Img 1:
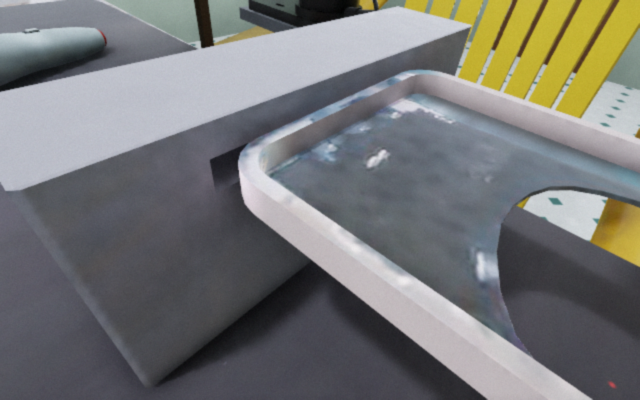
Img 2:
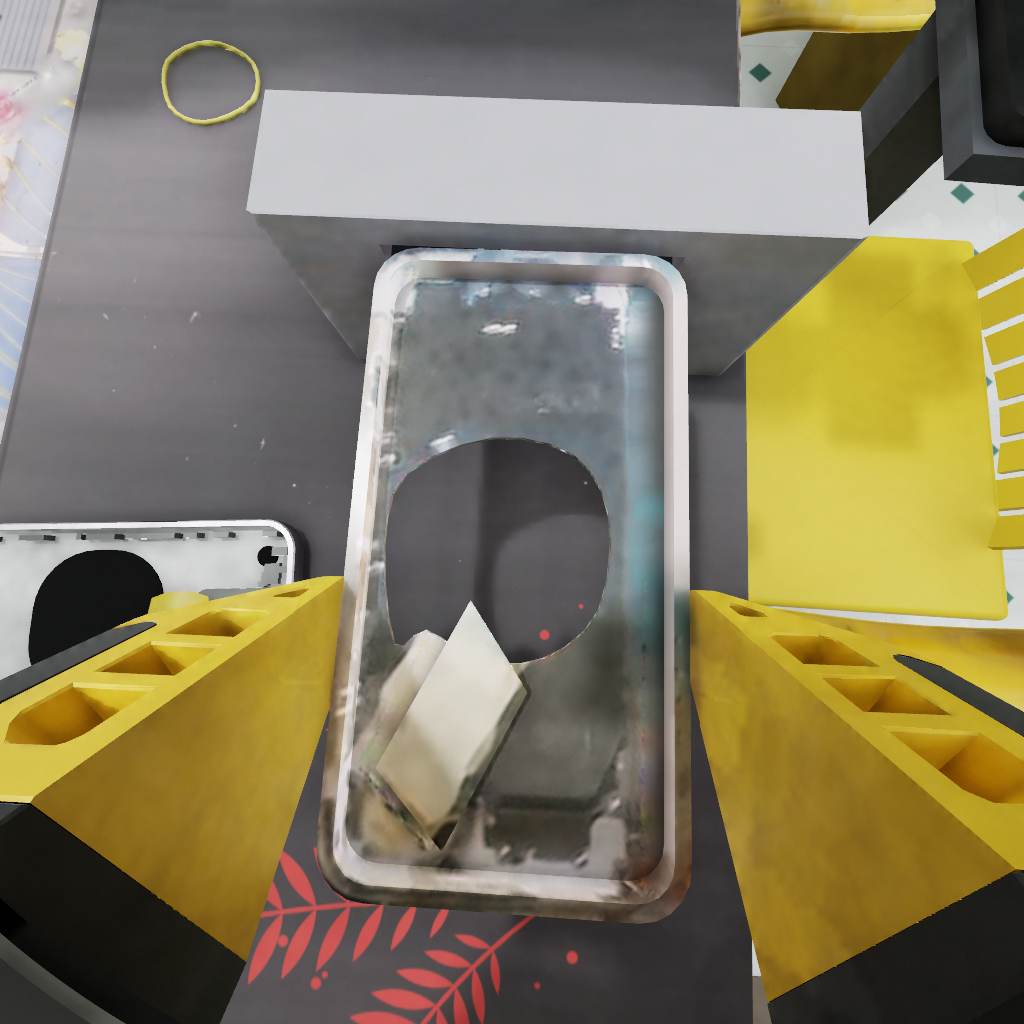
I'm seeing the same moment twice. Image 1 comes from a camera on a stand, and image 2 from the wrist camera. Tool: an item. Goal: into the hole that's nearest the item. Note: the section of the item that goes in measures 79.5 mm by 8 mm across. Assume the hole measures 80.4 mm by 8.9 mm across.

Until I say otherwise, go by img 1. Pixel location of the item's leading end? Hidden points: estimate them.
(341, 112)
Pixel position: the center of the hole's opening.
(336, 118)
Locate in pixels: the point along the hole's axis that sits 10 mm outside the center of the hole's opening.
(364, 132)
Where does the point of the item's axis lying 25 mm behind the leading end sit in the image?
(421, 150)
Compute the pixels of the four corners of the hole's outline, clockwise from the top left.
(209, 159), (414, 70), (408, 94), (215, 193)
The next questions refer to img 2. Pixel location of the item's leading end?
(530, 262)
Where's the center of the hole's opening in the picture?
(530, 263)
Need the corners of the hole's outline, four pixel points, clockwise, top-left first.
(379, 244), (685, 257), (672, 281), (389, 268)
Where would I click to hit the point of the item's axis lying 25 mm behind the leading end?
(526, 350)
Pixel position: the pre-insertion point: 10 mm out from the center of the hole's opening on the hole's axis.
(529, 296)
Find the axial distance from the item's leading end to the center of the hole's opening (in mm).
1.7
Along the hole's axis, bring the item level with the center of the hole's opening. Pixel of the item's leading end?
(530, 256)
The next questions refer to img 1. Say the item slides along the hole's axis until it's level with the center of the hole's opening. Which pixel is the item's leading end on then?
(337, 110)
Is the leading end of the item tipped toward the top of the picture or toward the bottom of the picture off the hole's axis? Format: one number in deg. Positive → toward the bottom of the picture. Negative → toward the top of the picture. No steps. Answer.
0
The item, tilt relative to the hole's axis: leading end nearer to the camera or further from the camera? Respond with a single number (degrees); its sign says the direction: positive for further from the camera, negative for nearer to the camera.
0
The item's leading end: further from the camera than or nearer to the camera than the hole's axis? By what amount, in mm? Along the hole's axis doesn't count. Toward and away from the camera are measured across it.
1.4 mm nearer
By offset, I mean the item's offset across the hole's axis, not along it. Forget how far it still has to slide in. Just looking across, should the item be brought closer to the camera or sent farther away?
farther away
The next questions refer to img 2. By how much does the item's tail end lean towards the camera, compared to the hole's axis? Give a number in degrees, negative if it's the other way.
0
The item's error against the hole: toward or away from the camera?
Toward
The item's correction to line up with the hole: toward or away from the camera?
Away
